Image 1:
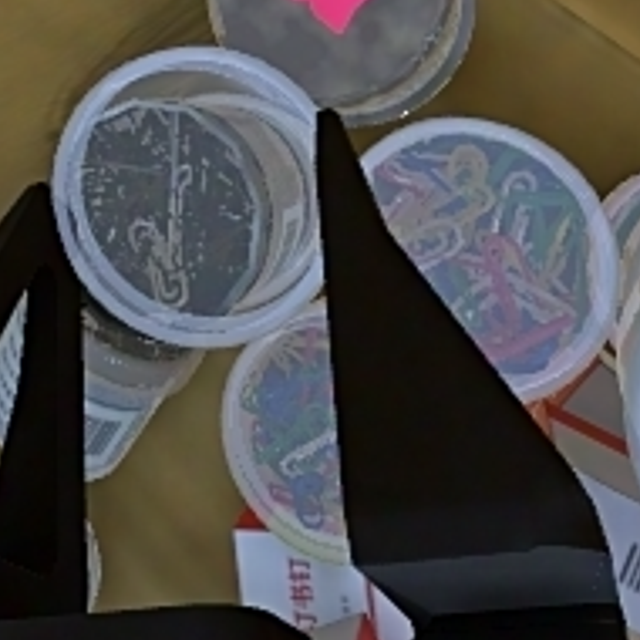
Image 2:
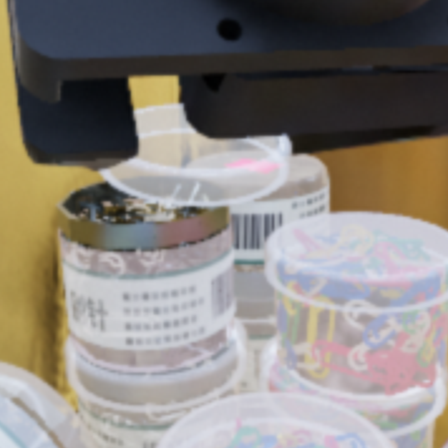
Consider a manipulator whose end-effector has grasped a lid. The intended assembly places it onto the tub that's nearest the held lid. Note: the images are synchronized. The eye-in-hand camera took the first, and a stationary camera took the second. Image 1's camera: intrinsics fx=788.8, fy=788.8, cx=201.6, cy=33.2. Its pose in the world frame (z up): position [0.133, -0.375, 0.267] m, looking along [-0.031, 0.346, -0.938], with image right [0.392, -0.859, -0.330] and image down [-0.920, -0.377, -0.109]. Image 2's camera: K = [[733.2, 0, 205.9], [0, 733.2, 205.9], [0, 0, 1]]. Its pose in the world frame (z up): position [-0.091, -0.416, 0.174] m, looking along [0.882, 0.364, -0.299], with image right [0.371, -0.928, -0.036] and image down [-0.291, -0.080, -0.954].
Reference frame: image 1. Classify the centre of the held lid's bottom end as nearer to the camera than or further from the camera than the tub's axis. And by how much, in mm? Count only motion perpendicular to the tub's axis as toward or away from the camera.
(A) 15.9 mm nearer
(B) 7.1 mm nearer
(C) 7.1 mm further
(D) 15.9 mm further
A

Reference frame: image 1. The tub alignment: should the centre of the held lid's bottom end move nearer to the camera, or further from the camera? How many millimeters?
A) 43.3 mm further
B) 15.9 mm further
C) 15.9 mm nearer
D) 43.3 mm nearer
B

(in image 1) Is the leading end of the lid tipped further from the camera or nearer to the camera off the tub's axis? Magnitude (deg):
further, 1 degree

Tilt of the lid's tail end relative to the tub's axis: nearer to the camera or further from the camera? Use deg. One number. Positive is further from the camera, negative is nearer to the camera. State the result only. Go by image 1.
-1

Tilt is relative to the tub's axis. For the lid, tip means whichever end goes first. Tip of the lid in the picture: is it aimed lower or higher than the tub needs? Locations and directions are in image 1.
higher

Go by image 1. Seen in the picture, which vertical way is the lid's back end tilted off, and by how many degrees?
Down, 10°

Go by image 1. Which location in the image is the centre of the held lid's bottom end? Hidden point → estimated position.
(201, 189)

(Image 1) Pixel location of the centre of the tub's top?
(146, 217)

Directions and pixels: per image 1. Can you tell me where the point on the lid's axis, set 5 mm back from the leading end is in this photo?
(194, 196)

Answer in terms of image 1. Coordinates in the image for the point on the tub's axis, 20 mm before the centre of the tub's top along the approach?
(103, 230)

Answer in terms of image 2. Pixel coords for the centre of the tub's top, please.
(144, 197)

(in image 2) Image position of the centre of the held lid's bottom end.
(193, 163)

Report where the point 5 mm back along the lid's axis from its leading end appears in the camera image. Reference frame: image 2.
(194, 147)

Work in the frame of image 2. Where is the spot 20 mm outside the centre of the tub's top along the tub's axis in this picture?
(139, 128)

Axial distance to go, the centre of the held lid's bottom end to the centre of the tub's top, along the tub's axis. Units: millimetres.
7.7 mm

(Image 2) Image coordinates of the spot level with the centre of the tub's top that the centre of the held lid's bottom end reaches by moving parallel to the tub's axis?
(194, 188)

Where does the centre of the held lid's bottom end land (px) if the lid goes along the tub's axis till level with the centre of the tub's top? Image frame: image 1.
(214, 186)
